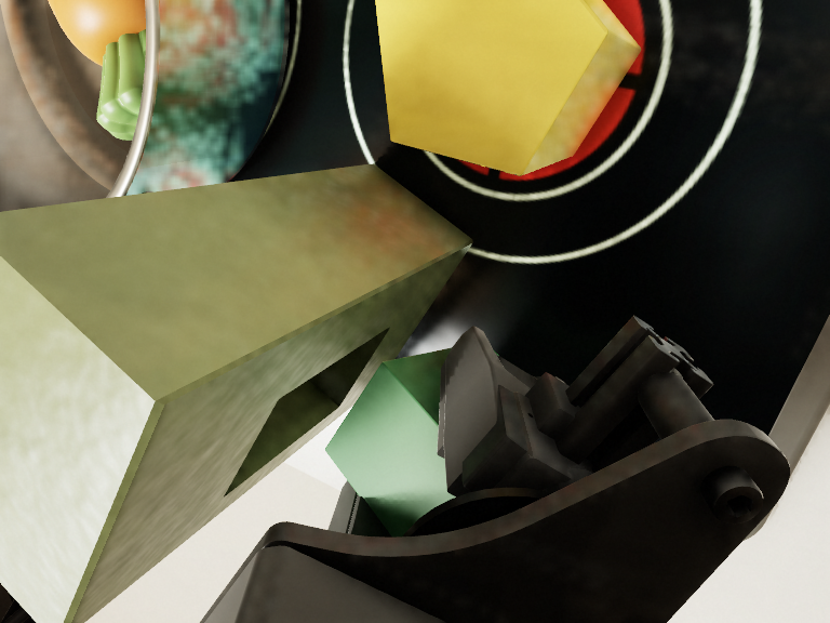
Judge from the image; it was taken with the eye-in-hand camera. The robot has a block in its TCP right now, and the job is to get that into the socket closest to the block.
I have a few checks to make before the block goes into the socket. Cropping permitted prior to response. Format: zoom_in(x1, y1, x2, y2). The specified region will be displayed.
zoom_in(60, 173, 510, 623)
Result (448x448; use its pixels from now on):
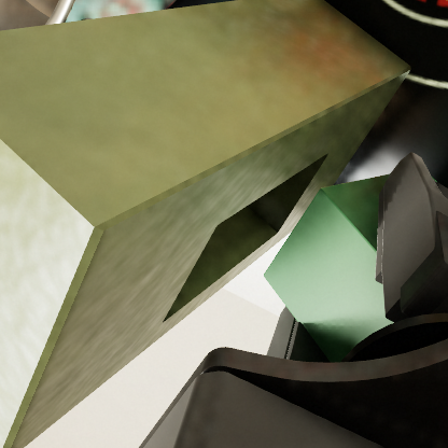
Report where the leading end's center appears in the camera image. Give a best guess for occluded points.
[347, 216]
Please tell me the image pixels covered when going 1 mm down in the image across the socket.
4.9
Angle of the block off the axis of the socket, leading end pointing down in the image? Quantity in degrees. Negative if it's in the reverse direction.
-9
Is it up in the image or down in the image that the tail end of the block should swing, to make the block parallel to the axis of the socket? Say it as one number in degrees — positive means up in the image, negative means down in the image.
9
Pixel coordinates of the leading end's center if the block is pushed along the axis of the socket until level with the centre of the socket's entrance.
[307, 182]
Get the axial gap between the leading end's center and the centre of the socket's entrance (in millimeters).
12 mm
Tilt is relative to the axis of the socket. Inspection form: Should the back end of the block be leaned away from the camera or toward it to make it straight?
The back end should be leaned 13° away from the camera.
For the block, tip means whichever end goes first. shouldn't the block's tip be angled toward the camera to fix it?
yes
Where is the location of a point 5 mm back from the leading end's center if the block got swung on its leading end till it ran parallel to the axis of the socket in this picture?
[364, 230]
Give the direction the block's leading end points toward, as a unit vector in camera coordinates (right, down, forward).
[-0.63, -0.65, 0.42]
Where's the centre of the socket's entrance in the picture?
[253, 230]
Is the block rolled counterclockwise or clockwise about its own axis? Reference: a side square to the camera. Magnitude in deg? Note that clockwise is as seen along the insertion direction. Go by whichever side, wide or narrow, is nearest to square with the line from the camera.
counterclockwise, 34 deg
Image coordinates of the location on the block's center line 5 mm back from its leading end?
[362, 232]
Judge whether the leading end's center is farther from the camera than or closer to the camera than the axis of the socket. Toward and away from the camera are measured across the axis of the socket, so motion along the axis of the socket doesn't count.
farther
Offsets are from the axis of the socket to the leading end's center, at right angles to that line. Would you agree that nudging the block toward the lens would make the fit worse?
No
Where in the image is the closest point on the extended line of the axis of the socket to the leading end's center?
[297, 268]
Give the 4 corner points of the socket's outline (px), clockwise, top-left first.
[217, 225], [329, 151], [277, 233], [161, 323]
